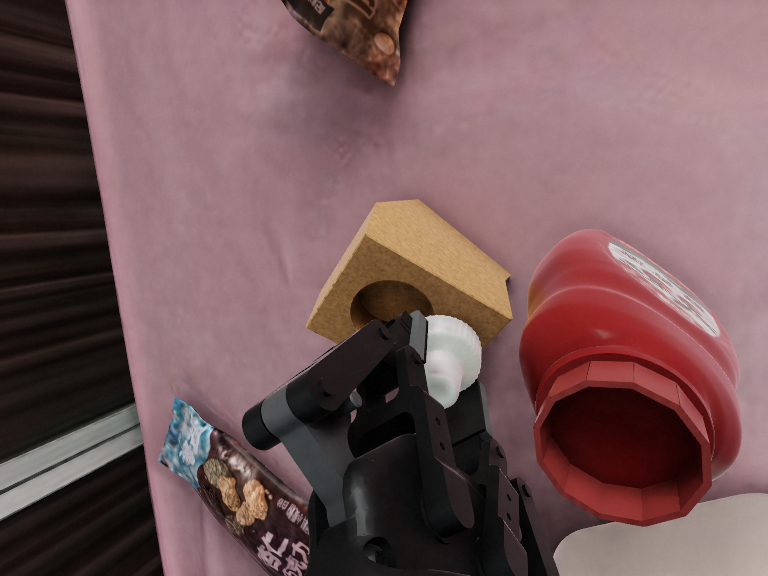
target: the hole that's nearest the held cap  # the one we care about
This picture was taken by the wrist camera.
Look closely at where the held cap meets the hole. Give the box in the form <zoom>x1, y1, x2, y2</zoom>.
<zoom>310, 230, 570, 490</zoom>
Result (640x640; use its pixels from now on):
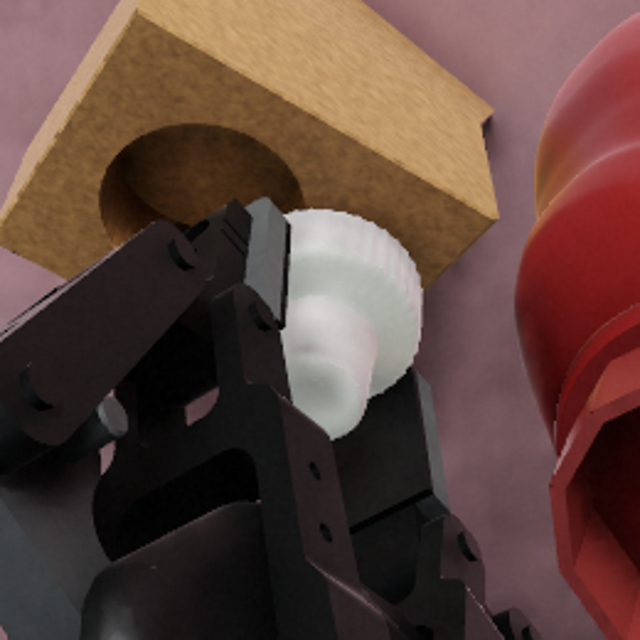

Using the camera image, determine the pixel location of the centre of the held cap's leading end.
(322, 288)

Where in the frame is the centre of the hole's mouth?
(201, 211)

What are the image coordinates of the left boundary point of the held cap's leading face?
(225, 275)

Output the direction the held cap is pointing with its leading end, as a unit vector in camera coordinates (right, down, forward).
[0.18, -0.49, 0.85]

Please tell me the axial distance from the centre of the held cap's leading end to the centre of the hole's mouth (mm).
2

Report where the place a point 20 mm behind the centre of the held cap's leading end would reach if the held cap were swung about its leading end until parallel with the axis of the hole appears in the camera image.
(320, 359)

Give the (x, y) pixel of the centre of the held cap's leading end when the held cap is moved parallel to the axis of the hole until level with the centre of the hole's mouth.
(322, 281)

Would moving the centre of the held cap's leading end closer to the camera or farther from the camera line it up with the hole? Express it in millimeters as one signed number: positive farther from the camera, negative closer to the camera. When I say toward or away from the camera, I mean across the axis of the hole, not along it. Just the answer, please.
-15

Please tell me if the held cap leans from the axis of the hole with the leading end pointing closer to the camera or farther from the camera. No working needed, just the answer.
farther

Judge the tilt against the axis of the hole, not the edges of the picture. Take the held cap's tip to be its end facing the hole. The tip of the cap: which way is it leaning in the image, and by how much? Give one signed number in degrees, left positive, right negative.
-3°

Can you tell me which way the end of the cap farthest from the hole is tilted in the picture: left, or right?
Left
